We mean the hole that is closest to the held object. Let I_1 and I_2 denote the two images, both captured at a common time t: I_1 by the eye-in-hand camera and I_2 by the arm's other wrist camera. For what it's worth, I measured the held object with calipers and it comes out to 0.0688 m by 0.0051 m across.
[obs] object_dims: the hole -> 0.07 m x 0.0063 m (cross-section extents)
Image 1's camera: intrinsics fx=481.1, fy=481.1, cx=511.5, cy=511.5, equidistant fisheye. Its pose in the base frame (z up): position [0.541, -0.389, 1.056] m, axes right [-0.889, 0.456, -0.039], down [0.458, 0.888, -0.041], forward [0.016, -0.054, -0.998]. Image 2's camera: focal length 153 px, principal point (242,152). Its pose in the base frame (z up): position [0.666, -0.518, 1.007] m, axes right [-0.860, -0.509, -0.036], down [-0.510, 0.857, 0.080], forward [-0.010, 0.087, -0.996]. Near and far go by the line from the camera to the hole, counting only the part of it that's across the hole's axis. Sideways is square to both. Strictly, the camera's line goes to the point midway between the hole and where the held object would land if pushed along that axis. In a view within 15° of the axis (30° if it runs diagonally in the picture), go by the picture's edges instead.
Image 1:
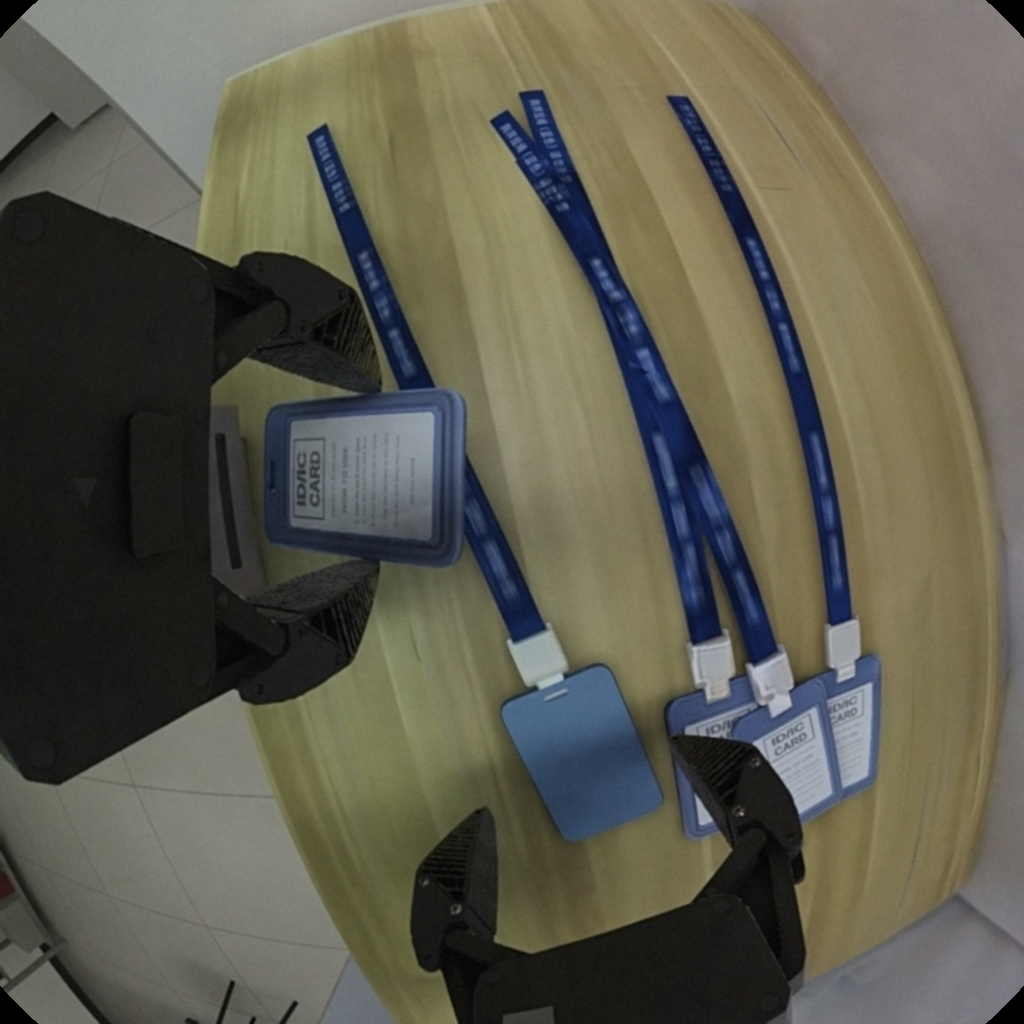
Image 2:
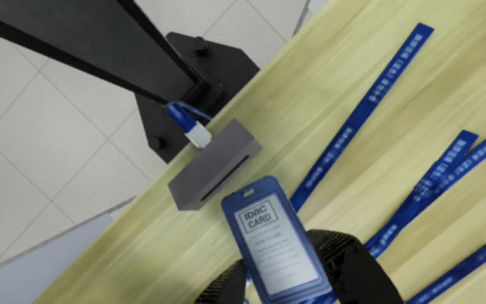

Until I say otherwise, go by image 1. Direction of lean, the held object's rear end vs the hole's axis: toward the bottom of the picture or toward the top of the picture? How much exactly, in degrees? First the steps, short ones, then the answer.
Leading end at (265,474)
50 mm back along its center line: (339,475)
If it were straight, that would be at (317,443)
The difference has a component of 39.1 px toward the bottom of the picture
At about 2.32 px/mm, that's 39.1 / 2.32 = 16.9 mm
Its rear end leans asin(16.9 / 50) = 20° that way, so its leading end points toward the top of the picture
So: 20° down
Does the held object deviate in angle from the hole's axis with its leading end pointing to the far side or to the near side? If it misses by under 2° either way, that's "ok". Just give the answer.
Near side
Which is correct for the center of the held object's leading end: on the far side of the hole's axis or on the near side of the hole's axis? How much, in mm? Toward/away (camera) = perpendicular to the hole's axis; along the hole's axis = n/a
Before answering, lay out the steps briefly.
Image 1: leading end at (265,474), hole at (226,499)
Image 2: leading end at (245,186), hole at (224,178)
Let g be the gap along the axis, d the offset away from image 1's camera, and s the offset downward in image 1
s ≈ -0.1 mm
In image 1 it looks 23.6 mm out along the axis: 0.42 g + 0.91 d = 23.6
In image 2 it looks 19.7 mm out along the axis: 0.89 g + 0.32 d + 0.31 s = 19.7
Solving: g = 15.4 mm, d = 18.8 mm
So: 18.8 mm to the far side
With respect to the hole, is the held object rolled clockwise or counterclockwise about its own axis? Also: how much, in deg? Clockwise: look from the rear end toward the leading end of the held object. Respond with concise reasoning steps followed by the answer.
Across its leading end, its midline runs from (266,535) to (267,413)
Matched to the hole, that would run from (266,535) to (268,413)
So it's rolled about 1° counterclockwise
So: 1° counterclockwise
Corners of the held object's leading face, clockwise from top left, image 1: (263,413), (271,414), (270,534), (263,535)
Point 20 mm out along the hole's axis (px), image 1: (241,490)
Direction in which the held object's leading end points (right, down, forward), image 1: [-0.94, -0.06, 0.35]
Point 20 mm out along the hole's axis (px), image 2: (235,193)
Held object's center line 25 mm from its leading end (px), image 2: (255,208)
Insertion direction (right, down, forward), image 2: [-0.57, -0.65, 0.50]
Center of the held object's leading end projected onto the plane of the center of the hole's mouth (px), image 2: (237,176)
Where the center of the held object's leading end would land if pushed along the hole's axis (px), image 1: (253,482)
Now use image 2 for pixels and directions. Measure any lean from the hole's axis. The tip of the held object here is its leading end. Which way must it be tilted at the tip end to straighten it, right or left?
left
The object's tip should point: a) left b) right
a
